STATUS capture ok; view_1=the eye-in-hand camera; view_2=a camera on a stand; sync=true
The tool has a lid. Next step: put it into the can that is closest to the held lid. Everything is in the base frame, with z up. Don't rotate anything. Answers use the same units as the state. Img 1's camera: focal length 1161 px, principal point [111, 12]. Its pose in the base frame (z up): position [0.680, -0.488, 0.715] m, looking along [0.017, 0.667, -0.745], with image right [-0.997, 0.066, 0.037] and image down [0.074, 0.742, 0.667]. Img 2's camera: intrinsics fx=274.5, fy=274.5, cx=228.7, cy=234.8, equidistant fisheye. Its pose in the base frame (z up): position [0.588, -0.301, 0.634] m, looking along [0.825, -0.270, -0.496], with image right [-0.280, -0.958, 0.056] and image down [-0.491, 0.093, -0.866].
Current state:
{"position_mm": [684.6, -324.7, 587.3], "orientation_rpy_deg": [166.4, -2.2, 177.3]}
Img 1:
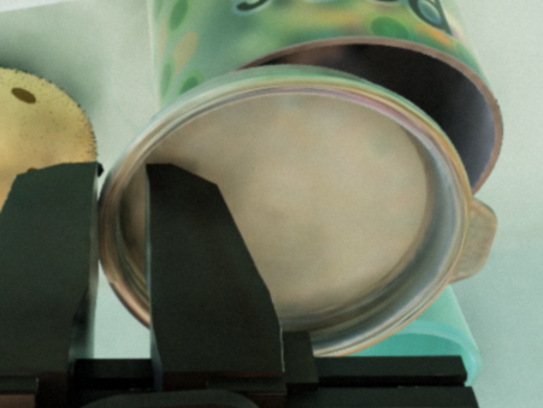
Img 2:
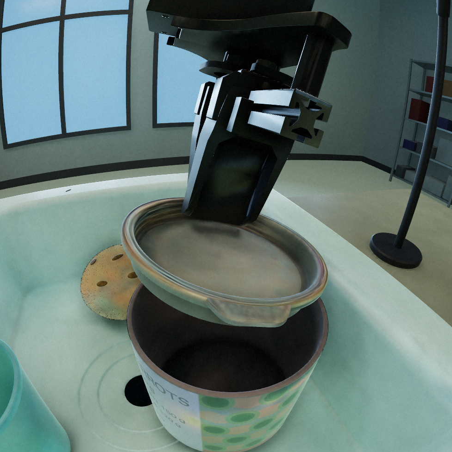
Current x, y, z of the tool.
[684.6, -324.7, 587.3]

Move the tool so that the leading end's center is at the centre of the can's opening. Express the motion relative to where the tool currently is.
[-11.5, 0.7, -8.7]

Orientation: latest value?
[166.4, -2.2, 177.3]
